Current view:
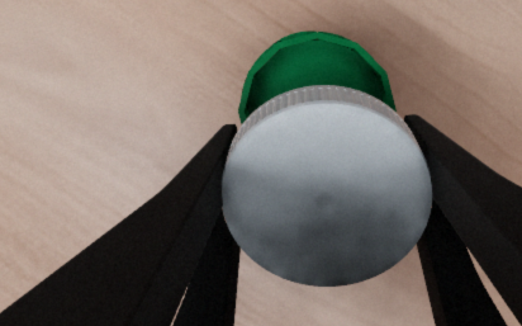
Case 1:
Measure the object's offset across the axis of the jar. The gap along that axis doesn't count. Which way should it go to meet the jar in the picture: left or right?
Left

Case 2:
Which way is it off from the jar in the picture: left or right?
Right

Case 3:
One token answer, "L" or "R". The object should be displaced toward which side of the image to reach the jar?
L

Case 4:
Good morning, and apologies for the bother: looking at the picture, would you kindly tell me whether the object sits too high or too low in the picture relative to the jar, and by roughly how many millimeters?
Too low, by 12.8 mm

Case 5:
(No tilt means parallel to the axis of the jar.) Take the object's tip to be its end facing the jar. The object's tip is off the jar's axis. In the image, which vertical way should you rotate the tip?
Down

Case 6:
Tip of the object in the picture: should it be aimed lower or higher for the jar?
lower
